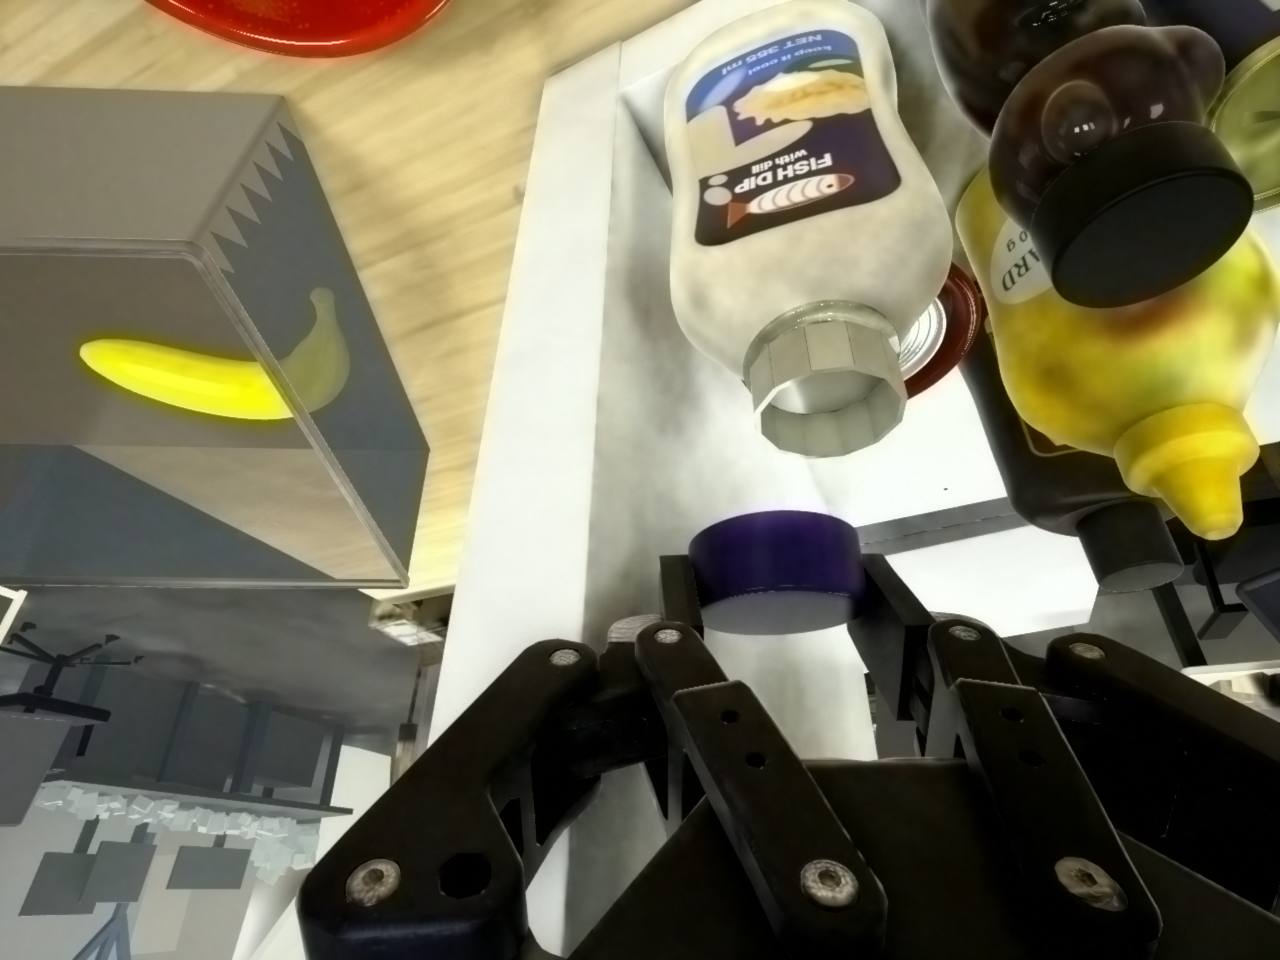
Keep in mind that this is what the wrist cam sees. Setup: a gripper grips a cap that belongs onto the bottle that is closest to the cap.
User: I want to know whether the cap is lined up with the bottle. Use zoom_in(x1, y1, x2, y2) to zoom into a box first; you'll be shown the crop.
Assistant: zoom_in(510, 250, 980, 720)
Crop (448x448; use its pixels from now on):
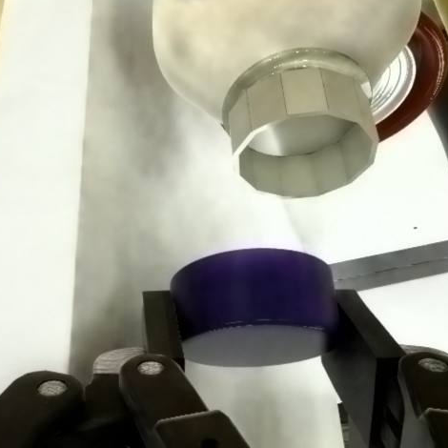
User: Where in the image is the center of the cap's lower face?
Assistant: (248, 279)
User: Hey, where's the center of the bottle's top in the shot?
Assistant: (303, 159)
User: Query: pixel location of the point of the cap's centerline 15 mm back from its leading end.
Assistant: (254, 337)
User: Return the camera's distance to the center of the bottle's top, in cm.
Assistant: 17.2 cm
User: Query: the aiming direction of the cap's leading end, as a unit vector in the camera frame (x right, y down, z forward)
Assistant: [-0.01, -0.90, 0.44]
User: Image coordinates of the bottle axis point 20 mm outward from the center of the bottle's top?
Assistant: (315, 225)
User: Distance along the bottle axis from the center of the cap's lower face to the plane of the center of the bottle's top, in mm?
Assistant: 26.6 mm
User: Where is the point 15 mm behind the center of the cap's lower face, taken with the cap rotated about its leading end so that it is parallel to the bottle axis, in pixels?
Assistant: (254, 335)
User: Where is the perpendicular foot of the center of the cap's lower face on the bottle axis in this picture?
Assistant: (320, 249)
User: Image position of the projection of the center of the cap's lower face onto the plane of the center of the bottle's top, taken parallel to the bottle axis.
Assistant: (238, 193)
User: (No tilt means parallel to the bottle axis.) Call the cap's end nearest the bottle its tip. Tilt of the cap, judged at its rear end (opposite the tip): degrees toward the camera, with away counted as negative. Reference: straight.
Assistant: -7°
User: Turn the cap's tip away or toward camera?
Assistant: away
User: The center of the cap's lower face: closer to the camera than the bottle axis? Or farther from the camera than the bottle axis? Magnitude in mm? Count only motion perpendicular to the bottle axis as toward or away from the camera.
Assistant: Farther, 10.9 mm
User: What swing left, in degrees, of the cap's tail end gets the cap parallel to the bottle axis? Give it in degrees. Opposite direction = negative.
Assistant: -1
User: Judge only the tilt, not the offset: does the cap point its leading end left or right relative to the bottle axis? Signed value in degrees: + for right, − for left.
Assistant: 1
